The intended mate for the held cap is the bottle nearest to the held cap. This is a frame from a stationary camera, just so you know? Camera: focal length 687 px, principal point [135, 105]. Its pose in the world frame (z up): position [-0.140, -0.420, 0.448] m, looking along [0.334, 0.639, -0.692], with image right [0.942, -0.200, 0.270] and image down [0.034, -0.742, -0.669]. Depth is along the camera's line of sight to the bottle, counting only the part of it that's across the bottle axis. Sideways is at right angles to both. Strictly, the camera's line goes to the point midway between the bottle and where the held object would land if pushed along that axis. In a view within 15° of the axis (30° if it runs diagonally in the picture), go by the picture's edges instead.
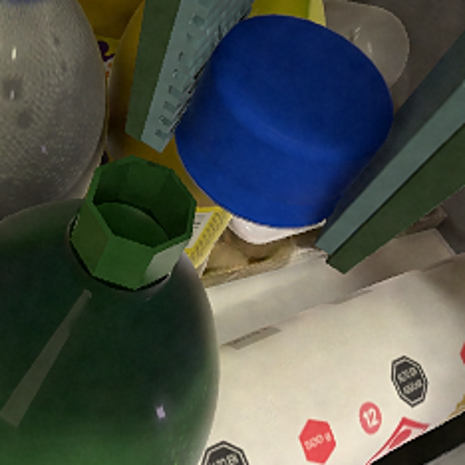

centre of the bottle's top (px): [142, 202]
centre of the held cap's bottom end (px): [263, 148]
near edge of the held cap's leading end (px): [231, 214]
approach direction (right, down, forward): [-0.27, 0.67, 0.69]
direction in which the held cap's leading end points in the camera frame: [-0.22, 0.63, 0.74]
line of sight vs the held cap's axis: 43°
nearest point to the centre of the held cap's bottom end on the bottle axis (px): [196, 91]
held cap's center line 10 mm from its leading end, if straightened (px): [288, 109]
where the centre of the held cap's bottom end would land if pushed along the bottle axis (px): [196, 252]
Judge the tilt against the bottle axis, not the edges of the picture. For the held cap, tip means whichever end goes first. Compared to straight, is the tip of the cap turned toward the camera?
No
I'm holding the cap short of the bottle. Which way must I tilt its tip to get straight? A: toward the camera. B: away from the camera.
A
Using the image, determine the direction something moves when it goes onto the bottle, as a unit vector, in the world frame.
[0.00, 0.00, -1.00]
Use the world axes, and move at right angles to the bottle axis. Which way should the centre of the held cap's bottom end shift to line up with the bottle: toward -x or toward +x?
-x
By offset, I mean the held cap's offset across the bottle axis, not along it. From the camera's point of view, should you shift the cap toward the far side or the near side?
The far side
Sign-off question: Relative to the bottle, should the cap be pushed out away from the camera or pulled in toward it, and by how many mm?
Out away from the camera, 4 mm
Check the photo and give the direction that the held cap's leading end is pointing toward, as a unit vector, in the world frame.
[0.07, 0.05, -1.00]
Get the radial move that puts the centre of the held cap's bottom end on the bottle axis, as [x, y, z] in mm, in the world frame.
[-9.0, 12.7, 0.0]
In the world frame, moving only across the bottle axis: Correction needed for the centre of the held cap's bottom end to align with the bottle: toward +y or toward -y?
+y
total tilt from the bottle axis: 5°
